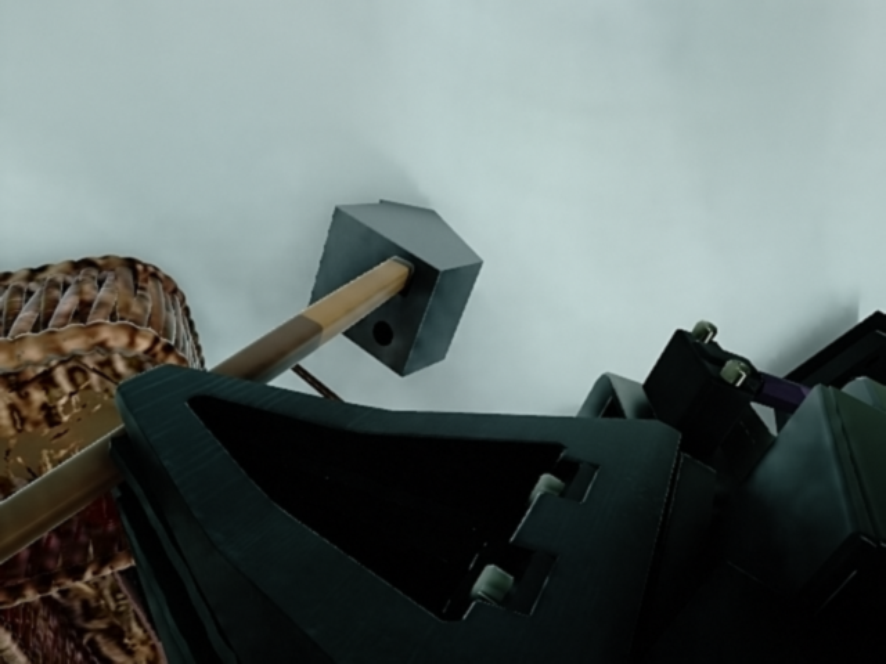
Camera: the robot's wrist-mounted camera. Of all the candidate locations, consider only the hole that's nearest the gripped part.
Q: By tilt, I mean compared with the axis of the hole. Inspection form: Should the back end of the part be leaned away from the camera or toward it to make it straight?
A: The back end should be leaned 13° away from the camera.

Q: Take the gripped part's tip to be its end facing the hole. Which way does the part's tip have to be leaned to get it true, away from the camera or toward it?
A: Toward

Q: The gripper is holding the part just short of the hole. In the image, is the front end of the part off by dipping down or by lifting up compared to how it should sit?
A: up

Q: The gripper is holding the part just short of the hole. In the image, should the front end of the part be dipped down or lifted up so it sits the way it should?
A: down

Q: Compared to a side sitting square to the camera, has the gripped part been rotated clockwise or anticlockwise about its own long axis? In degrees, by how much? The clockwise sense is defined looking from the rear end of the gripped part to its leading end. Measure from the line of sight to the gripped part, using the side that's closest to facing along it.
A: anticlockwise, 34°

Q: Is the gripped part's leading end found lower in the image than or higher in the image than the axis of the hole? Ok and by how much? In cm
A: higher, 0.32 cm

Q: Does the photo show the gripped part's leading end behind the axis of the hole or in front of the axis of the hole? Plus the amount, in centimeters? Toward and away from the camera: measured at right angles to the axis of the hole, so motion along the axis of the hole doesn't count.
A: in front, 0.24 cm

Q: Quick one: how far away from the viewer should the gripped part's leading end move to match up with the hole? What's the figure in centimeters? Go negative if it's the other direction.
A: 0.24

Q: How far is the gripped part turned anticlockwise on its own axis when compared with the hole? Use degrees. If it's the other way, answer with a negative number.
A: 0
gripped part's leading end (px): (401, 270)
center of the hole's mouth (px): (400, 281)
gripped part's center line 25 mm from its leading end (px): (366, 293)
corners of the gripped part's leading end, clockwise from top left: (394, 253), (416, 264), (408, 286), (387, 275)
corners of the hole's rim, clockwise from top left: (394, 263), (414, 275), (406, 299), (387, 286)
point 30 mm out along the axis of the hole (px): (332, 296)
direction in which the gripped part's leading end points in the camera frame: [0.32, -0.34, 0.89]
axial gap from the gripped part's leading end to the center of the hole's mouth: 0.14 cm
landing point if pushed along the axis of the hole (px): (404, 269)
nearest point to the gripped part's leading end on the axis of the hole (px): (397, 281)
